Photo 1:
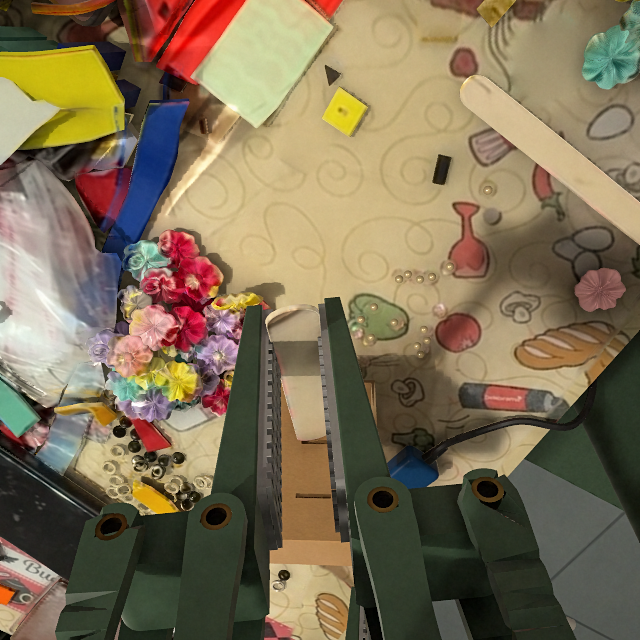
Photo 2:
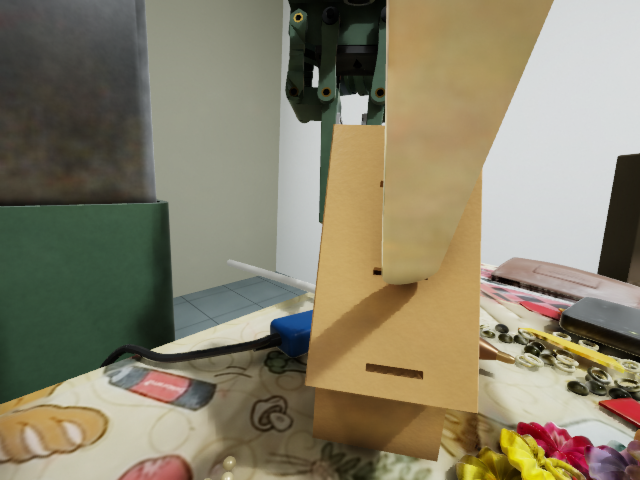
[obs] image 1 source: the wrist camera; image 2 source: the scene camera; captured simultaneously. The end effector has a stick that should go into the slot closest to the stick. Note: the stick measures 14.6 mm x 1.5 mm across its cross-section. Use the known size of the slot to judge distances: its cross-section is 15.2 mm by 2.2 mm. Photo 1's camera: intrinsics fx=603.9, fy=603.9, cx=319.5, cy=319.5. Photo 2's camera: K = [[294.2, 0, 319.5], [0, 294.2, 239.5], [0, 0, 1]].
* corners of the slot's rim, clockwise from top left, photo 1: [301, 439], [334, 440], [334, 444], [301, 444]
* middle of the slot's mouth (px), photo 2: [400, 273]
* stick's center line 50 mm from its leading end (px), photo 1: [308, 407]
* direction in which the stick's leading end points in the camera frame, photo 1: [0.03, 0.42, 0.91]
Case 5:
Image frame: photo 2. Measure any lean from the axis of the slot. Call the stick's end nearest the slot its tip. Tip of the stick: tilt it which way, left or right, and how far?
2.9° to the left
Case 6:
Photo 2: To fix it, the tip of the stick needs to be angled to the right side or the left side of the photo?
It needs to be angled to the left side.
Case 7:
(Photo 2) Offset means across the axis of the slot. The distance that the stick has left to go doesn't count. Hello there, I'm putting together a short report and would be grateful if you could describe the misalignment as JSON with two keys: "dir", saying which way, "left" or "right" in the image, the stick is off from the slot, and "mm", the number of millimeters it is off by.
{"dir": "right", "mm": 1.9}
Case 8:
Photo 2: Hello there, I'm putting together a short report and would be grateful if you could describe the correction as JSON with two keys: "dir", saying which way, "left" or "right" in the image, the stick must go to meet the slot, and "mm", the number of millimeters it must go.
{"dir": "left", "mm": 1.9}
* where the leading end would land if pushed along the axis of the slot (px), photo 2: [407, 281]
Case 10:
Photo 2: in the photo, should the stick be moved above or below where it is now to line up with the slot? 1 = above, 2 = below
1
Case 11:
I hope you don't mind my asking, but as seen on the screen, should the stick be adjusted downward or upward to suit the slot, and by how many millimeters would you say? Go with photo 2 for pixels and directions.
Upward, 2.2 mm
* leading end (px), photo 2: [407, 281]
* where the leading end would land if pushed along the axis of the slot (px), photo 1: [313, 438]
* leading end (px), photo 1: [313, 438]
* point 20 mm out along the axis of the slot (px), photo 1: [313, 417]
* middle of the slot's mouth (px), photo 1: [317, 442]
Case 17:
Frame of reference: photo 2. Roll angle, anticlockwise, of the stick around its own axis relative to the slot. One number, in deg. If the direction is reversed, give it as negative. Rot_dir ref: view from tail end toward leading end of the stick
14.9
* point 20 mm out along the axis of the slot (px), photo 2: [412, 267]
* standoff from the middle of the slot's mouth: 0.2 mm
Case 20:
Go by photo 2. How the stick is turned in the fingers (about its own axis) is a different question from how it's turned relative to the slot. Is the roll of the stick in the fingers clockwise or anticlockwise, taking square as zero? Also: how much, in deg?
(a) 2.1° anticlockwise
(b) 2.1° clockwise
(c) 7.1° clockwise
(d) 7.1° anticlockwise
d
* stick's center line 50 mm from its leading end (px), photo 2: [436, 148]
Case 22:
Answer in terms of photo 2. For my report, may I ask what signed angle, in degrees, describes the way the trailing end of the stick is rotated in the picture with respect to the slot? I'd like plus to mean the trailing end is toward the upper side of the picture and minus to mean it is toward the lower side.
+18.9°
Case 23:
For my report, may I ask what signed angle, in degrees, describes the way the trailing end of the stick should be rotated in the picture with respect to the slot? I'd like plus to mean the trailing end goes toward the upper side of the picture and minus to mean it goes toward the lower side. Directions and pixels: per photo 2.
-18.9°
